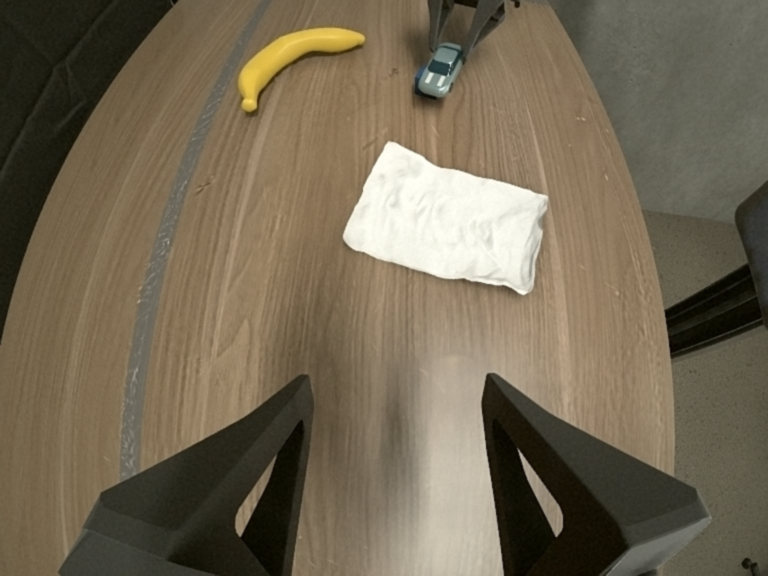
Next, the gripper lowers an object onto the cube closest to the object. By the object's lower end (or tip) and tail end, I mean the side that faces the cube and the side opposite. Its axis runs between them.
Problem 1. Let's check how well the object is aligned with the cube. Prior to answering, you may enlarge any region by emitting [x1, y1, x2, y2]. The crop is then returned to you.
[380, 30, 480, 130]
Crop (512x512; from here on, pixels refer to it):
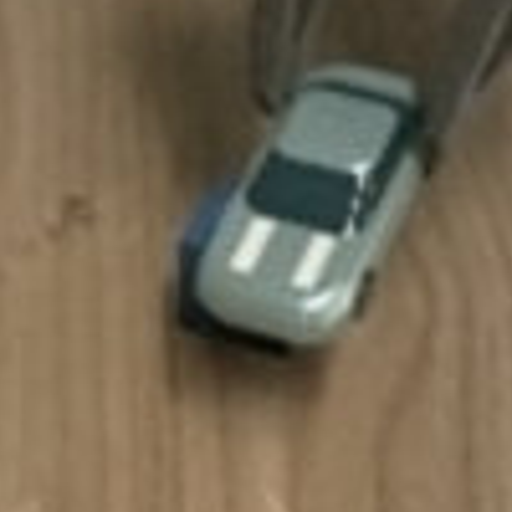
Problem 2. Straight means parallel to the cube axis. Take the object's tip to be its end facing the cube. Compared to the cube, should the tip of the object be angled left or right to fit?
Left.
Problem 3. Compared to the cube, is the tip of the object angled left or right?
Right.
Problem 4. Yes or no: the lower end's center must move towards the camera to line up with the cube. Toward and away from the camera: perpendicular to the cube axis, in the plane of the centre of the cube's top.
No
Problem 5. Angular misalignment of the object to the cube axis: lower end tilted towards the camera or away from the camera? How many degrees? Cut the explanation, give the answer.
12° away
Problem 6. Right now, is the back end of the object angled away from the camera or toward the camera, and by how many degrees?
Toward the camera, 12 degrees
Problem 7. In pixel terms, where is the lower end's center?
(324, 219)
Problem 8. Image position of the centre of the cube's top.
(258, 222)
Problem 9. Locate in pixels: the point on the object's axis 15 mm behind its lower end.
(324, 169)
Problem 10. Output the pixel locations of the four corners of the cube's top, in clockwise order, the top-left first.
(221, 175), (338, 206), (297, 271), (175, 238)
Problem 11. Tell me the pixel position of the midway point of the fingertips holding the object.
(347, 130)
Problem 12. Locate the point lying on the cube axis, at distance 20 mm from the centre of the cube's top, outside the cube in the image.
(263, 144)
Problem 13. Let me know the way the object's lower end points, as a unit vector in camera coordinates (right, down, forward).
[0.14, 0.15, 0.98]
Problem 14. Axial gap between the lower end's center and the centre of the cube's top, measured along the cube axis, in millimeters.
9.6 mm
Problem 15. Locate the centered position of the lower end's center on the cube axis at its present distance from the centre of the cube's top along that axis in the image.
(260, 185)
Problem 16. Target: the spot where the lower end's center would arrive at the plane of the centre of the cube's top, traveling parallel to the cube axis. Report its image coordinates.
(321, 256)
